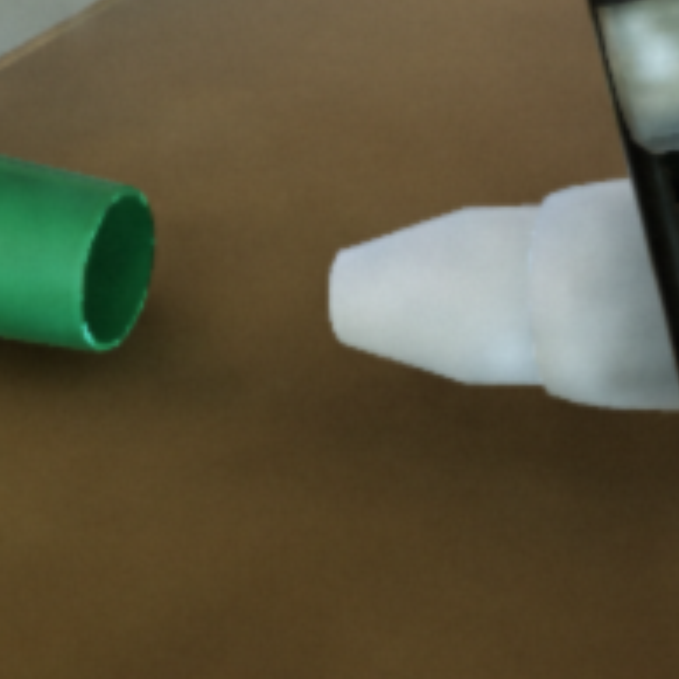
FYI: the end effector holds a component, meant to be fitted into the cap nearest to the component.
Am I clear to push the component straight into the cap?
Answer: Not yet. Swing the component's back end 11.5 degrees toward the bottom of the picture, pivoting on its leading end. Shift the component 1.5 mm toward the bottom of the picture and 3.6 mm to the far side. Then push it straight in.
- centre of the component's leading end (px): (344, 297)
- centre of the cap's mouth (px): (118, 270)
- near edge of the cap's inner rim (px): (85, 263)
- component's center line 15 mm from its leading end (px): (532, 295)
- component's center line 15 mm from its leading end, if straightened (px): (529, 332)
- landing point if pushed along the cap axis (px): (105, 251)
